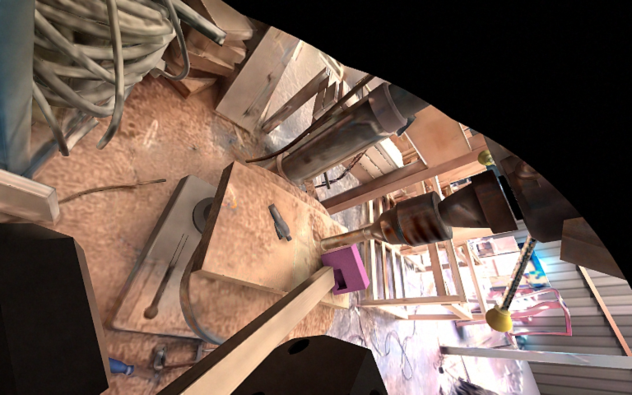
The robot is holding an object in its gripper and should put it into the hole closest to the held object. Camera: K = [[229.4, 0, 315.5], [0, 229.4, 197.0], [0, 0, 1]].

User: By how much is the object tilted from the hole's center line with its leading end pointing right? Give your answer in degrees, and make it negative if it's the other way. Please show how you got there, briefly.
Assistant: Leading end at [329, 275]
50 mm back along its center line: [314, 288]
If it were straight, that would be at [315, 288]
The difference has a component of 0.6 px left
At about 0.71 px/mm, that's 0.6 / 0.71 = 0.8 mm
Its tail end leans asin(0.8 / 50) = 1° that way, so its leading end points right
Final answer: 1
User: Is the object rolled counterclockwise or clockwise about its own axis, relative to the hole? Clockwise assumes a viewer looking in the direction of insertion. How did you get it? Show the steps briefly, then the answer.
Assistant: Across its leading end, its midline runs from [328, 266] to [330, 284]
Matched to the hole, that would run from [326, 266] to [332, 284]
So it's rolled about 13° clockwise
Final answer: Clockwise
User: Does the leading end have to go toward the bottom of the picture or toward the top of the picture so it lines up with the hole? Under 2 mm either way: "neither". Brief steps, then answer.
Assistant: Leading end at [329, 275], hole at [338, 279]
Gap along the axis ≈ 9.5 mm
Pushed straight in, it lands at [331, 273]
Its miss has a component of 5.0 px toward the top of the picture
Scale that way ≈ 0.64 px/mm
Offset = 5.0 / 0.64 = 7.8 mm
Final answer: Down
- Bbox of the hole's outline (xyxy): [330, 268, 347, 290]
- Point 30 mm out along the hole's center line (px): [331, 287]
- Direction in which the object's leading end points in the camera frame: [0.43, -0.04, 0.90]
